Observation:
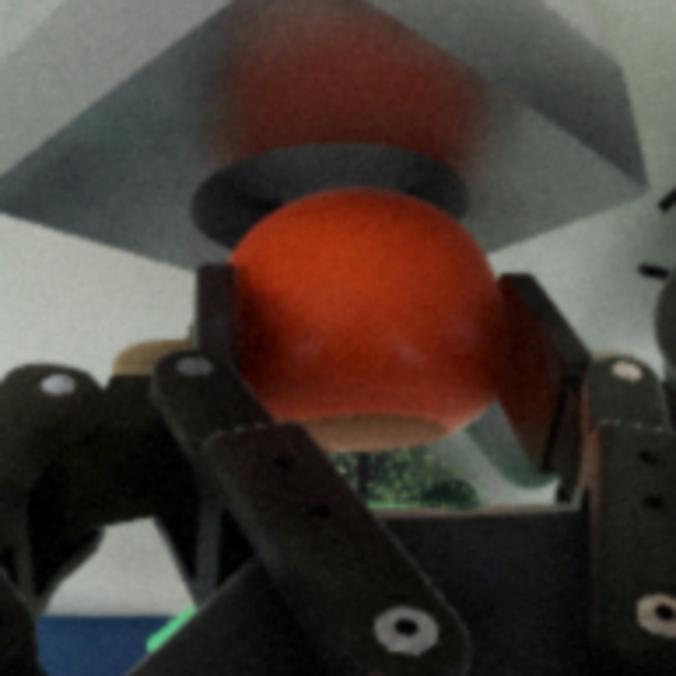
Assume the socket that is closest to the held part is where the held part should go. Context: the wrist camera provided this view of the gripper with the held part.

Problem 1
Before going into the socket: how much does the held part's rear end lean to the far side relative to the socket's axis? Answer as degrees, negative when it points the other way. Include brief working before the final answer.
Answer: If it were straight, the held part would be seen about 66° from end-on
It's seen about 64° from end-on
Its rear end leans 66 - 64 = 2° to the near side, so its leading end points to the far side
Answer: -2
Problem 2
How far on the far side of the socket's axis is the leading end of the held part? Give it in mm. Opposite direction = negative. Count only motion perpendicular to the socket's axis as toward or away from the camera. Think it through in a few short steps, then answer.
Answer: Leading end at [354, 221], socket at [330, 211]
Gap along the axis ≈ 0.7 mm
Pushed straight in, it lands at [354, 218]
Its miss has a component of 8.3 px to the far side
Scale that way ≈ 2.1 px/mm
Offset = 8.3 / 2.1 = 4.0 mm
Answer: +4.0
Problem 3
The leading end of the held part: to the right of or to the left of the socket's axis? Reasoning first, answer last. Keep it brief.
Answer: Leading end at [354, 221], socket at [330, 211]
Gap along the axis ≈ 0.7 mm
Pushed straight in, it lands at [354, 218]
Its miss has a component of 23.2 px right
Scale that way ≈ 4.95 px/mm
Offset = 23.2 / 4.95 = 4.7 mm
Answer: right
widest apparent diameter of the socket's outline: 280 px
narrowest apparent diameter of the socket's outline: 121 px
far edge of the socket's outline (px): [334, 264]
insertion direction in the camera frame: [0.02, -0.92, 0.39]
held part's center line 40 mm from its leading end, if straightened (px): [363, 415]
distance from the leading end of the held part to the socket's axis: 6.1 mm
